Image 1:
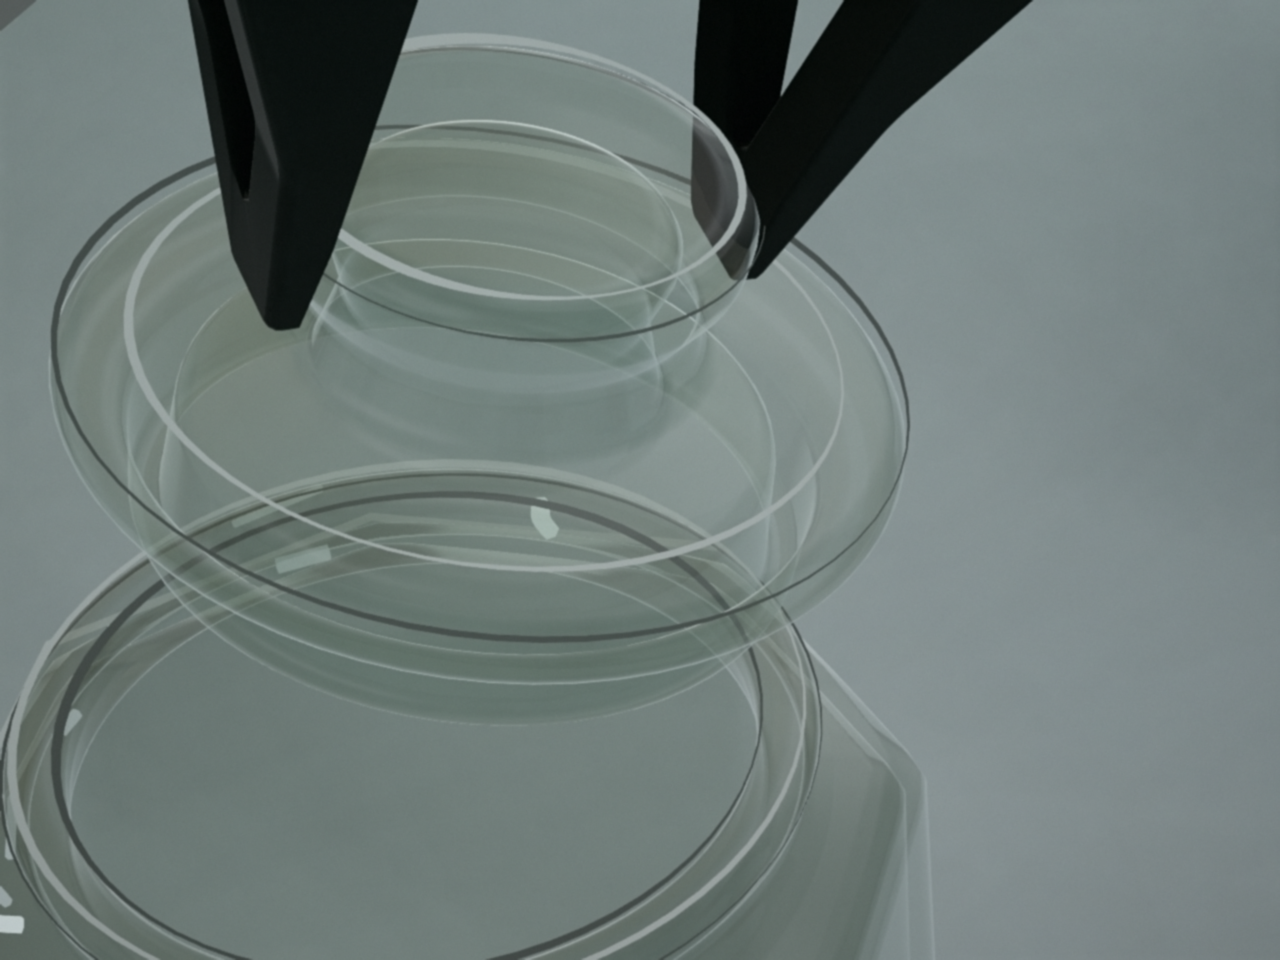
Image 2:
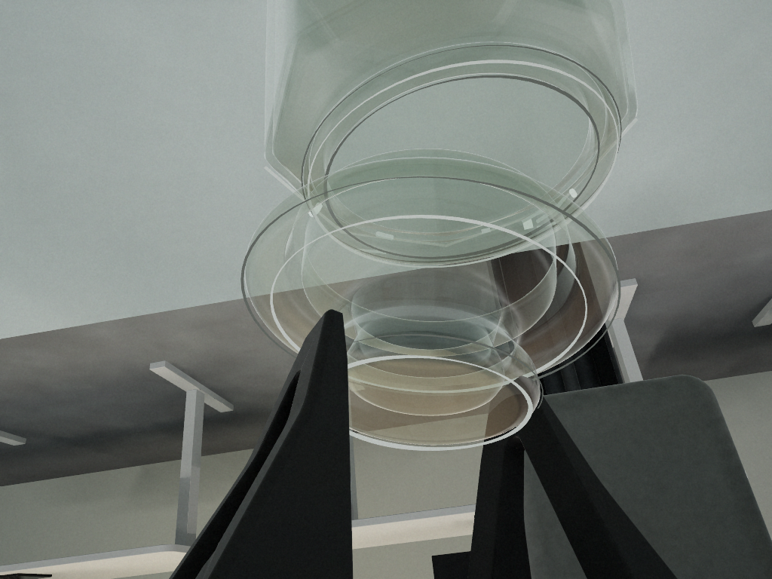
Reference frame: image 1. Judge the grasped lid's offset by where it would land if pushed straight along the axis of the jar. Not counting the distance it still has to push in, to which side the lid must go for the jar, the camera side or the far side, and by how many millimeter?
To the camera side, 9.0 mm.
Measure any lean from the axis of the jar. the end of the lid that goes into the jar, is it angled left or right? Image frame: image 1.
left
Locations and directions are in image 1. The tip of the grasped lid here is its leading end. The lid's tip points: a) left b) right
a
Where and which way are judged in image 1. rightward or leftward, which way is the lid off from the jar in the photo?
rightward
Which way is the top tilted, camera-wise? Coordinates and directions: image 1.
Away from the camera.
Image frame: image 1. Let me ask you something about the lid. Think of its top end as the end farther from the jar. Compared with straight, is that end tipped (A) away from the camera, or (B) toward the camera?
A
